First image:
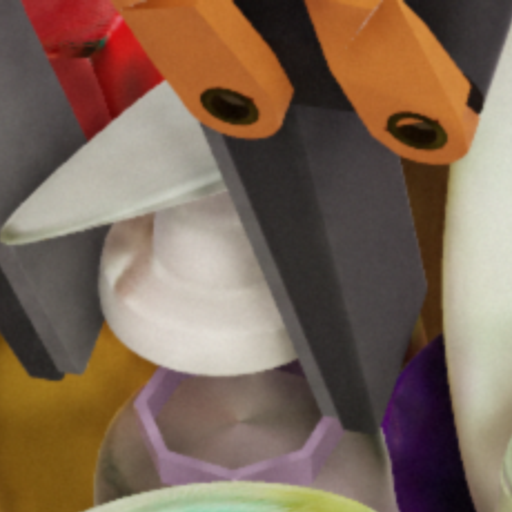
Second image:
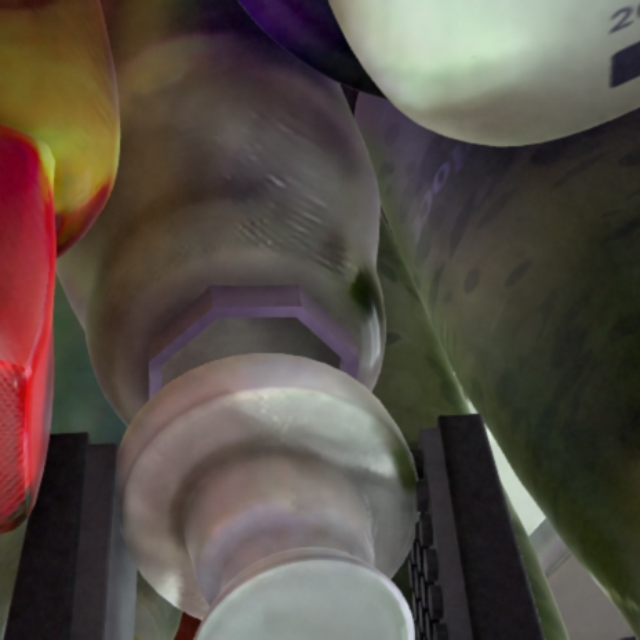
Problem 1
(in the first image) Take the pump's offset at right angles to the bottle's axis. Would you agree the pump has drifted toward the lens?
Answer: No
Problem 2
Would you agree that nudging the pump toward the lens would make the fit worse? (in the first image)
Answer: No
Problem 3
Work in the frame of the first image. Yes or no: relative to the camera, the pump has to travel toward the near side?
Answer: Yes
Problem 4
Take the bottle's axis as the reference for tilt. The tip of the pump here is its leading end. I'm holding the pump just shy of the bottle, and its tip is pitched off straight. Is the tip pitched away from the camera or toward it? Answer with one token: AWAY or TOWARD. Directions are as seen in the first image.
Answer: TOWARD
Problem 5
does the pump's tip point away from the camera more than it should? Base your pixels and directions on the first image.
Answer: no
